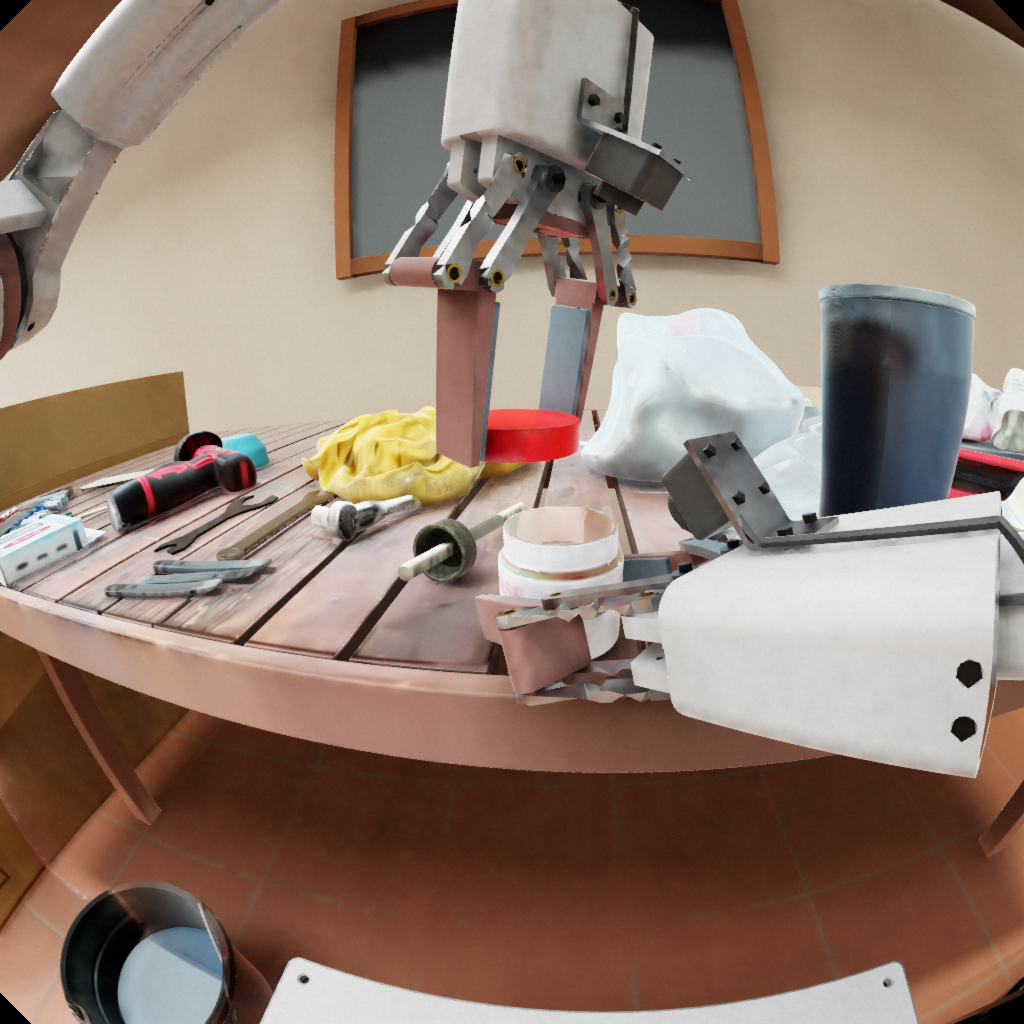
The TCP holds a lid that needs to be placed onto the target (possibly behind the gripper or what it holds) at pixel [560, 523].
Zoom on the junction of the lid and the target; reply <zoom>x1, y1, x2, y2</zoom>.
<zoom>360, 350, 650, 640</zoom>
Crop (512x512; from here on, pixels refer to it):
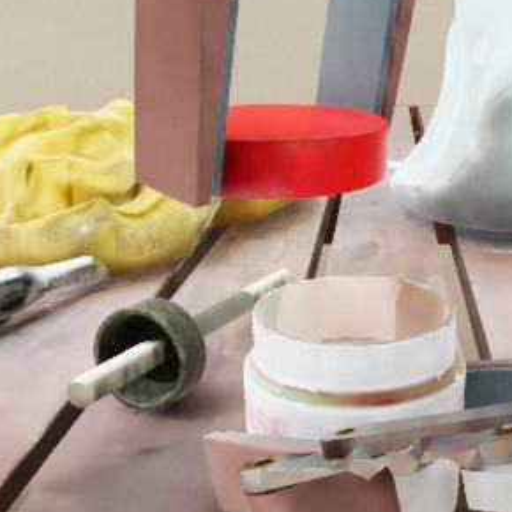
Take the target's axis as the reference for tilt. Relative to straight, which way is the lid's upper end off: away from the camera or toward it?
Its upper end is off toward the camera.
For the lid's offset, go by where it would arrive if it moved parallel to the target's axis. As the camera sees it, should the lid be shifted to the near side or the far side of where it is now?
the near side
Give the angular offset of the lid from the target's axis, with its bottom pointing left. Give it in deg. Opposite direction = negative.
+2
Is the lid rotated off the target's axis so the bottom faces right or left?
Left
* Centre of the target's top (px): (353, 306)
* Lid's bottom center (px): (272, 170)
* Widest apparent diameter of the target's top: 202 px
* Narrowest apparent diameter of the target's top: 71 px
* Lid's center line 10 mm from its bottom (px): (271, 130)
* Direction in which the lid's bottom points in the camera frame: [0.01, 0.94, 0.35]
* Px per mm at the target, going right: 4.0
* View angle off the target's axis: 70°
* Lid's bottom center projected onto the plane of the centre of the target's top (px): (278, 304)
